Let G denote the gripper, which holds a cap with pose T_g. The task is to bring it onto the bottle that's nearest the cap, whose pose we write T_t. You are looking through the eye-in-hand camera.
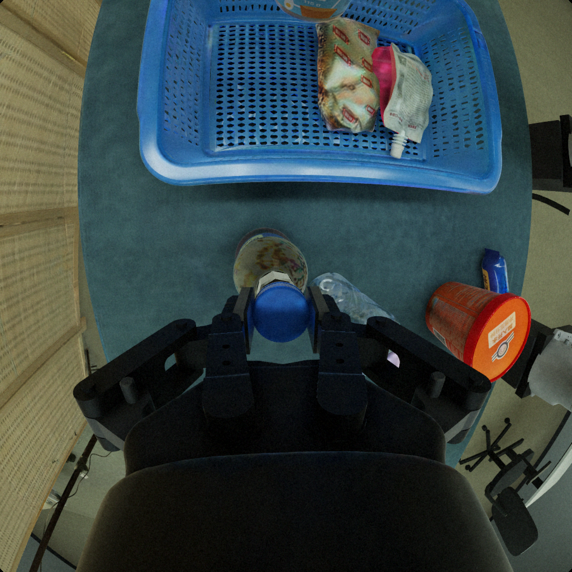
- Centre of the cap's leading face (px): (280, 308)
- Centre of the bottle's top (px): (277, 296)
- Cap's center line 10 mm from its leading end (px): (280, 312)
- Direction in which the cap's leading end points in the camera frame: [-0.04, -0.12, 0.99]
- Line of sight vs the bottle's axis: 19°
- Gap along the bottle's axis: 13 mm
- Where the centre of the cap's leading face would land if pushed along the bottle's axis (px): (277, 300)
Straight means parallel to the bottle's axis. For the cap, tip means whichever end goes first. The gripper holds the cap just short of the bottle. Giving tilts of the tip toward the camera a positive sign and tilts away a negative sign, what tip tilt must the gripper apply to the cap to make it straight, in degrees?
+11°
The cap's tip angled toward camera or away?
away
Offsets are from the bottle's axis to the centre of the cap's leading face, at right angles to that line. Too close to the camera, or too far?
Too far.
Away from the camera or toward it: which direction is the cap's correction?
Toward the camera.
